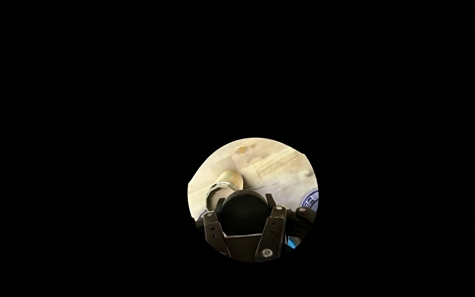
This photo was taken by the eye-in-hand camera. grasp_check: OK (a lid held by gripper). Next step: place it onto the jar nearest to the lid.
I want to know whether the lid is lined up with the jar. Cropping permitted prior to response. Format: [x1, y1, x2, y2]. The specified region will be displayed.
[170, 130, 320, 280]
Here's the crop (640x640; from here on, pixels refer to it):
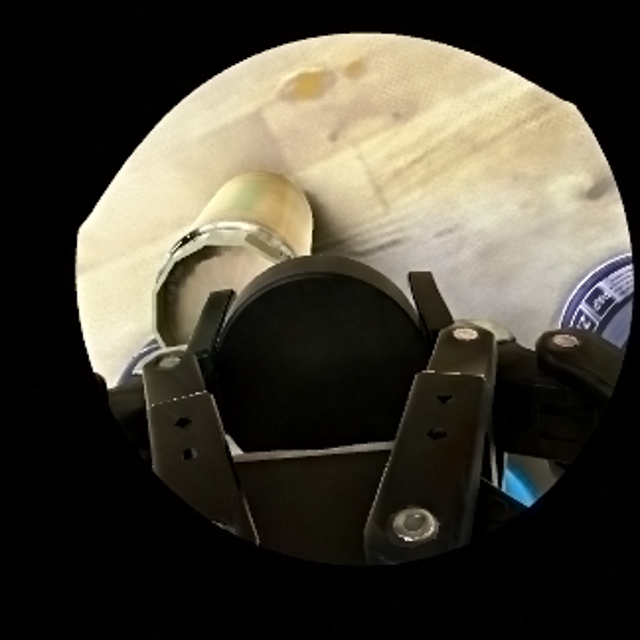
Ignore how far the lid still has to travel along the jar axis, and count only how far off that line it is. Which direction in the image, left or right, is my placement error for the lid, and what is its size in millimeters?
Right, 27.5 mm
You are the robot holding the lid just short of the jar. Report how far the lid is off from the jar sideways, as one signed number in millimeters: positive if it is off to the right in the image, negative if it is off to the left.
+27.5 mm
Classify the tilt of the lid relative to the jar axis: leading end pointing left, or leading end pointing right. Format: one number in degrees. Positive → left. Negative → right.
0
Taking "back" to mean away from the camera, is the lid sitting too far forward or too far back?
too far forward
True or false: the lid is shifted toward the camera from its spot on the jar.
True
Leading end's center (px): [322, 354]
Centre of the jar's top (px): [224, 313]
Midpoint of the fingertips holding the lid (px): [322, 311]
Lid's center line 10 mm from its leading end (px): [321, 375]
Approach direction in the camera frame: [0.07, -0.05, 1.00]
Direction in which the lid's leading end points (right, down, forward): [0.07, -0.06, 1.00]
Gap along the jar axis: 26.6 mm
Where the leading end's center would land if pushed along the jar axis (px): [323, 309]
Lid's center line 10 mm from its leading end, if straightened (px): [321, 375]
